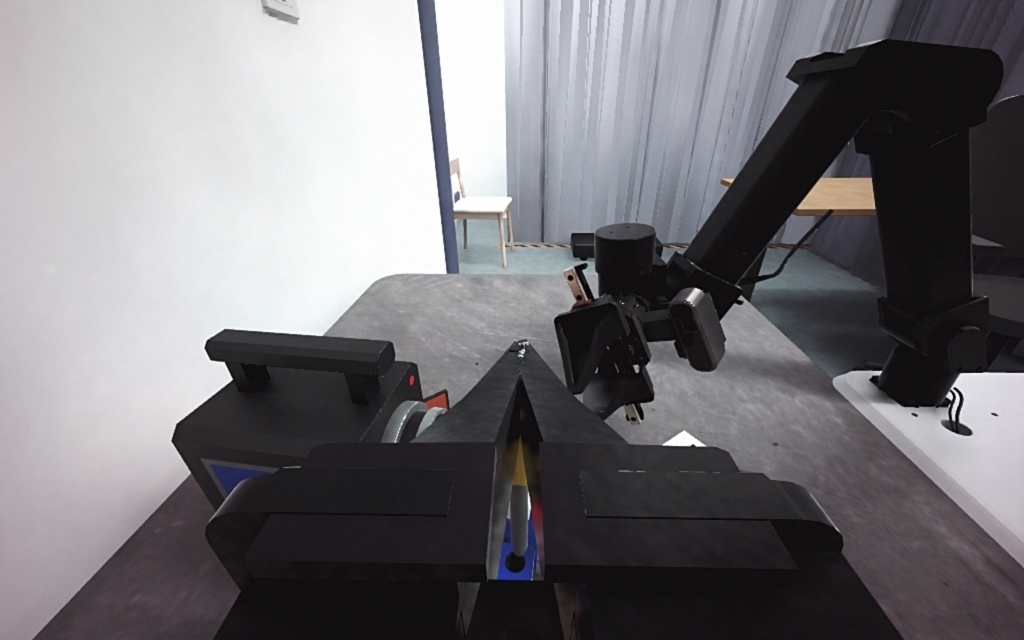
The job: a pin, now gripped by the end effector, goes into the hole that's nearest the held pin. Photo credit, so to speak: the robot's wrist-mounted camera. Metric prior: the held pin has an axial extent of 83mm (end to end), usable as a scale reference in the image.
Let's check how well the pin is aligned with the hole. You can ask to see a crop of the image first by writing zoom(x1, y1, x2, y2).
zoom(440, 500, 560, 620)
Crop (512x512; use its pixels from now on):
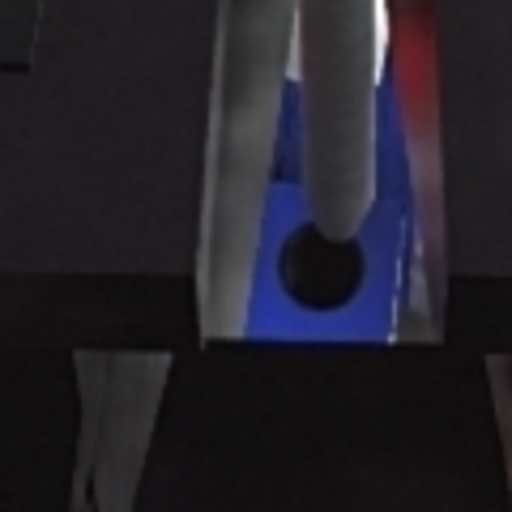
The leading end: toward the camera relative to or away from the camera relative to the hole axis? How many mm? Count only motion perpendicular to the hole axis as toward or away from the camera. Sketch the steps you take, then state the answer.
Leading end at x=338, y=221, hole at x=321, y=265
Gap along the axis ≈ 14.6 mm
Pushed straight in, it lands at x=339, y=302
Its miss has a component of 37.2 px toward the camera
Scale that way ≈ 10.11 px/mm
Offset = 37.2 / 10.11 = 3.7 mm
Final answer: 3.7 mm toward
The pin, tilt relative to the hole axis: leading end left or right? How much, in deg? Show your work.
Leading end at x=338, y=221
30 mm back along its center line: x=337, y=28
If it were straight, that would be at x=336, y=29
The difference has a component of 1.8 px right
At about 11.1 px/mm, that's 1.8 / 11.1 = 0.2 mm
Its rear end leans asin(0.2 / 30) = 0° that way
Final answer: 0°
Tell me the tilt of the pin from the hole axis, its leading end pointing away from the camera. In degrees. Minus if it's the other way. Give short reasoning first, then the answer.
Leading end at x=338, y=221
30 mm back along its center line: x=337, y=28
If it were straight, that would be at x=336, y=29
The difference has a component of 1.4 px away from the camera
At about 10.19 px/mm, that's 1.4 / 10.19 = 0.1 mm
Its rear end leans asin(0.1 / 30) = 0° that way
Final answer: 0
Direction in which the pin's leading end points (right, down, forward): [0.01, 0.88, 0.48]
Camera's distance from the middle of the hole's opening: 20.2 cm
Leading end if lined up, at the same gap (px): x=319, y=184
